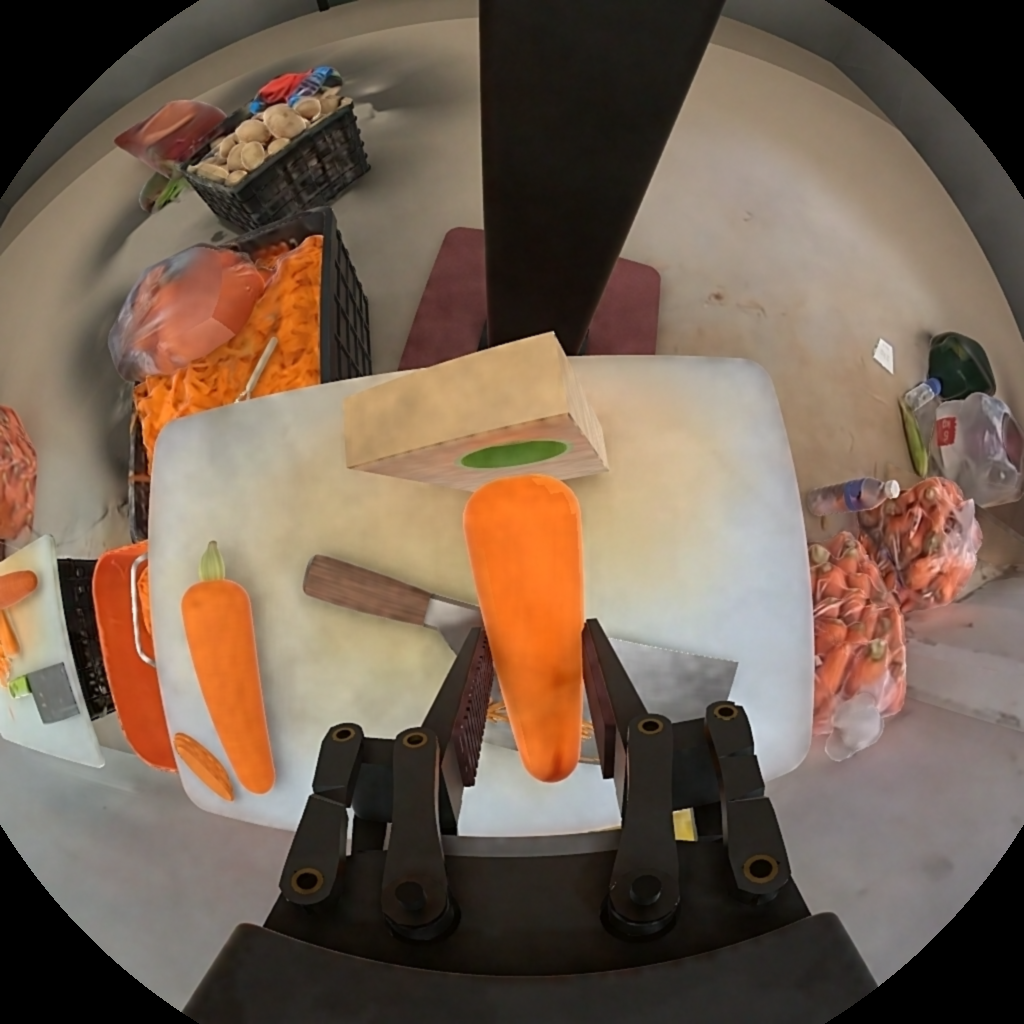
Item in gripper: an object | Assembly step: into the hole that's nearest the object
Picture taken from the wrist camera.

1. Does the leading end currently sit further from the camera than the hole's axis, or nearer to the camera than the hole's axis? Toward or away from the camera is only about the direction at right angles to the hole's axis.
nearer
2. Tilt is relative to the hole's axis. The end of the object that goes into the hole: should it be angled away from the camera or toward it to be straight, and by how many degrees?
Away from the camera, 8.3°
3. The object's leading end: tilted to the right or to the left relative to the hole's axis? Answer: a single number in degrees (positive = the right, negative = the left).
+1.0
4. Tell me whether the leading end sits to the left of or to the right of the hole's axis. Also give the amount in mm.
0.2 mm left
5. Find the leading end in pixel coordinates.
(516, 476)
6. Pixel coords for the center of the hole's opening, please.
(514, 455)
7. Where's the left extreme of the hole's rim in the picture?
(461, 463)
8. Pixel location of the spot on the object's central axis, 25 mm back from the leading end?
(524, 539)
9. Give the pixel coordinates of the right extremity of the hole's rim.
(567, 448)
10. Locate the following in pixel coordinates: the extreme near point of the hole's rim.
(512, 442)
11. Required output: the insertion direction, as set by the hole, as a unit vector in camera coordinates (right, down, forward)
[-0.14, -0.99, 0.08]
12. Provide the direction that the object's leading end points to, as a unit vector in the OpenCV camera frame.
[-0.13, -0.99, -0.07]
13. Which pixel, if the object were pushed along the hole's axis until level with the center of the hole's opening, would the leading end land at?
(513, 451)
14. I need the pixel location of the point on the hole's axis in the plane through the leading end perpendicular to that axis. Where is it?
(517, 479)
